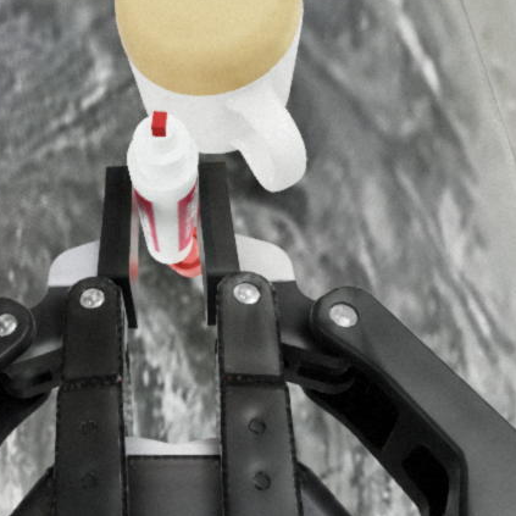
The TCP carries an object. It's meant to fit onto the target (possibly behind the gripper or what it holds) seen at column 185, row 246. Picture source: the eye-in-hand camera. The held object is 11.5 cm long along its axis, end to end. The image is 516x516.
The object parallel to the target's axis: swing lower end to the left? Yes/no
No

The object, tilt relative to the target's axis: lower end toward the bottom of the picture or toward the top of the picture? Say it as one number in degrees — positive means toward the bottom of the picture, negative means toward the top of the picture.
3

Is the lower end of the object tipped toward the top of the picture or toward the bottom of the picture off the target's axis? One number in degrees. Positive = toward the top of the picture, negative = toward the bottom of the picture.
-3
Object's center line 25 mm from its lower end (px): [168, 226]
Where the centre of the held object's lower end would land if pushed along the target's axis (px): [169, 242]
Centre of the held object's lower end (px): [169, 242]
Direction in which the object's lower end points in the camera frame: [0.10, 0.29, 0.95]

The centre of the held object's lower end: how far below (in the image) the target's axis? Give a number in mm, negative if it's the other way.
-2
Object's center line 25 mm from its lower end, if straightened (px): [161, 229]
